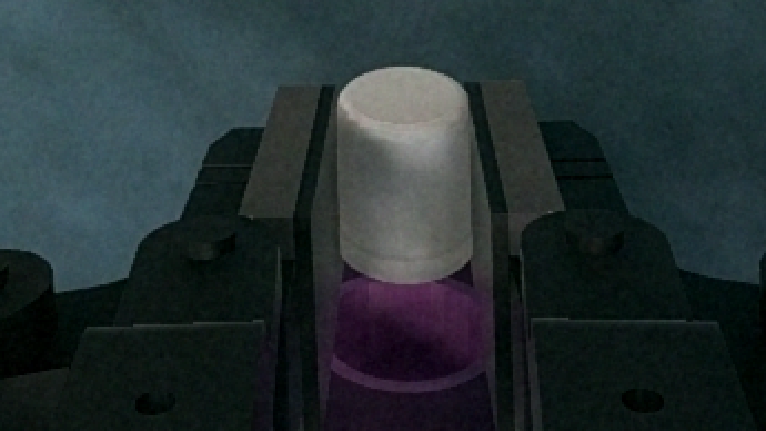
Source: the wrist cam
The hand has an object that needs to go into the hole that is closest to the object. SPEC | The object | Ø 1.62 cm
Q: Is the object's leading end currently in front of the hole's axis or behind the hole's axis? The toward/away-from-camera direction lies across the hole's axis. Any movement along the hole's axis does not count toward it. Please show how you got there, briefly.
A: Leading end at [406, 238], hole at [406, 327]
Gap along the axis ≈ 13.9 mm
Pushed straight in, it lands at [406, 345]
Its miss has a component of 18.4 px toward the viewer
Scale that way ≈ 5.2 px/mm
Offset = 18.4 / 5.2 = 3.5 mm
Answer: In front

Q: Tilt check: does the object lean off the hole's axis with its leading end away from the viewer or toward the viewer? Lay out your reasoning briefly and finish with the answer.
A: If it were straight, the object would be seen about 59° from end-on
It's seen about 53° from end-on
Its tail end leans 59 - 53 = 6° toward the viewer, so its leading end points away from the viewer
Answer: Away

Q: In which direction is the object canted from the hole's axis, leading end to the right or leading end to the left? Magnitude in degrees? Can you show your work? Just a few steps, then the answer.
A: Leading end at [406, 238]
10 mm back along its center line: [404, 163]
If it were straight, that would be at [405, 159]
The difference has a component of 0.7 px to the left
At about 8.82 px/mm, that's 0.7 / 8.82 = 0.1 mm
Its tail end leans asin(0.1 / 10) = 1° that way, so its leading end points to the right
Answer: Right, 1°

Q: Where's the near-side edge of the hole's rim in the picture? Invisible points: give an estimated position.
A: [406, 382]
